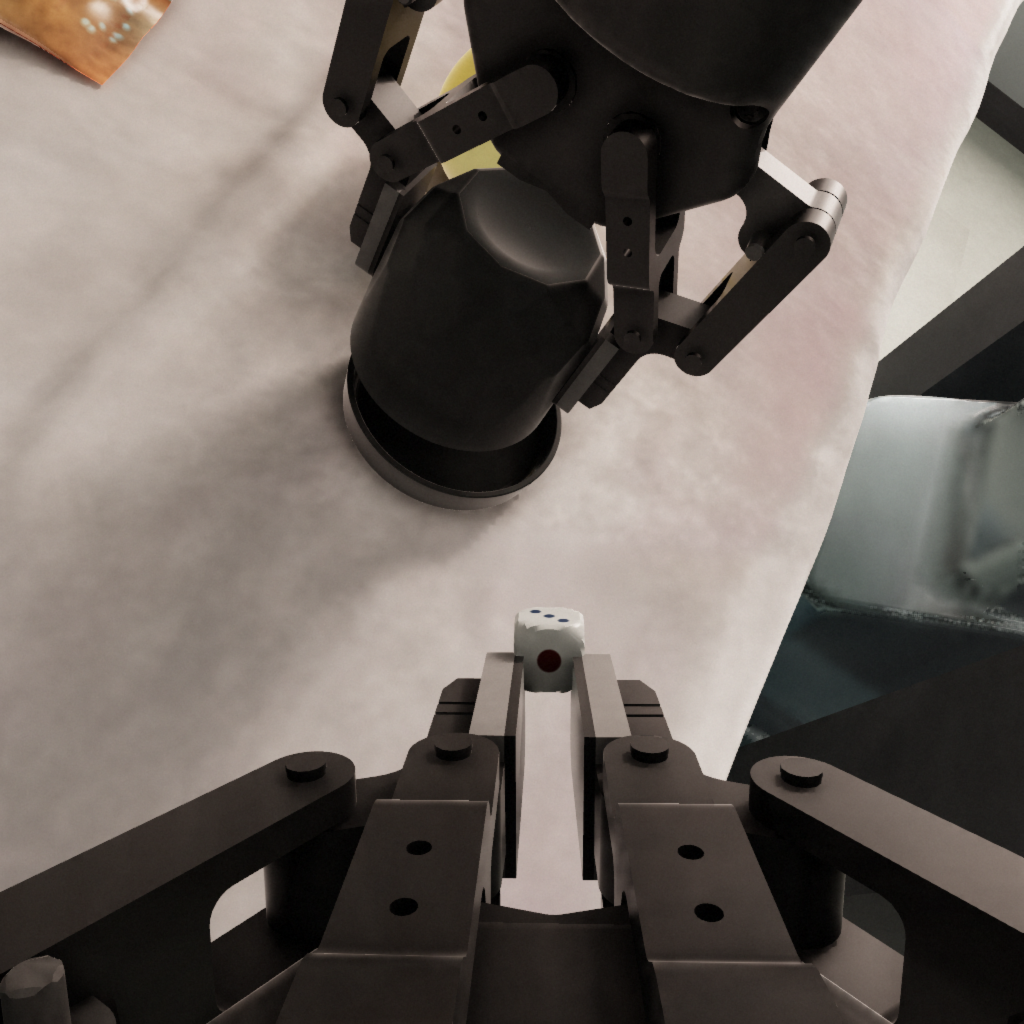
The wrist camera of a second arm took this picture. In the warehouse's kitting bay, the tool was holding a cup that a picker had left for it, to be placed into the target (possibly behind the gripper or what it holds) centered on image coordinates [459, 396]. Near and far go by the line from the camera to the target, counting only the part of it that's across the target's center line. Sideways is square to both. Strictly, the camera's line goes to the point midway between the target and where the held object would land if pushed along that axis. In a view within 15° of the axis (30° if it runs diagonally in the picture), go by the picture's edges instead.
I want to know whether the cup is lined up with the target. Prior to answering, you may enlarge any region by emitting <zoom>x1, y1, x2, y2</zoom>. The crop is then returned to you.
<zoom>160, 160, 610, 610</zoom>
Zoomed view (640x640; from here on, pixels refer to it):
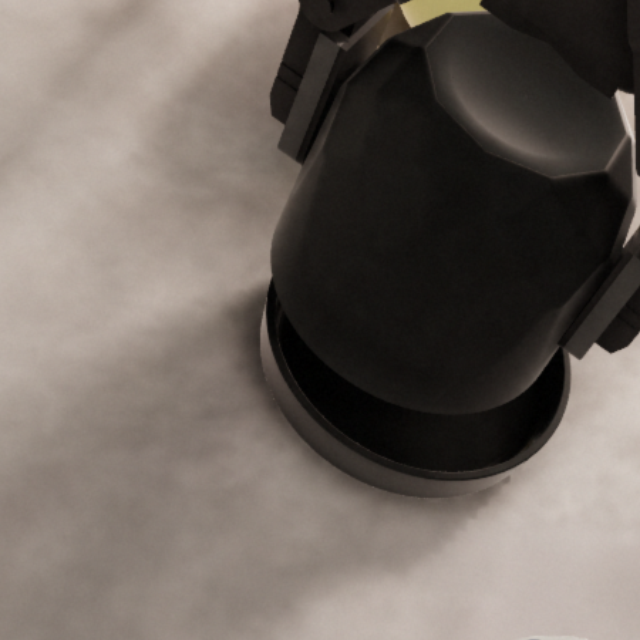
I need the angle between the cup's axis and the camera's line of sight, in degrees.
43°
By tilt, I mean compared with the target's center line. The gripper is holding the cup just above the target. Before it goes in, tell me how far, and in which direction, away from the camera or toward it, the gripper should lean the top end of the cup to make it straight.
3 degrees, toward the camera
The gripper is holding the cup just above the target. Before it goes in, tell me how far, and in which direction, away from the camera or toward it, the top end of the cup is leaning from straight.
3 degrees, away from the camera
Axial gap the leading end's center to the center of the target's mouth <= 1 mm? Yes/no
No
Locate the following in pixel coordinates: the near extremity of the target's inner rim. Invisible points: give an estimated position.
(362, 447)
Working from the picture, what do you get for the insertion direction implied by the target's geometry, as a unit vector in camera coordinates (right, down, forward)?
[-0.38, 0.43, 0.82]
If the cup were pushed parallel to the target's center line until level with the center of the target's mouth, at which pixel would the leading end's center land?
(405, 309)
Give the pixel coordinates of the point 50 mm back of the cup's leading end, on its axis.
(495, 149)
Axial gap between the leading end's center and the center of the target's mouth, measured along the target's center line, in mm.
10.1 mm
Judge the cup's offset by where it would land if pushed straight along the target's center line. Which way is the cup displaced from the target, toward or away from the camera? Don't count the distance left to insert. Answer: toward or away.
away
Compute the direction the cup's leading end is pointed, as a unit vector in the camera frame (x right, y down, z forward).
[-0.39, 0.47, 0.79]
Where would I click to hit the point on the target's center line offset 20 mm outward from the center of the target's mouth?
(452, 292)
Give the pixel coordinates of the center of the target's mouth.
(425, 336)
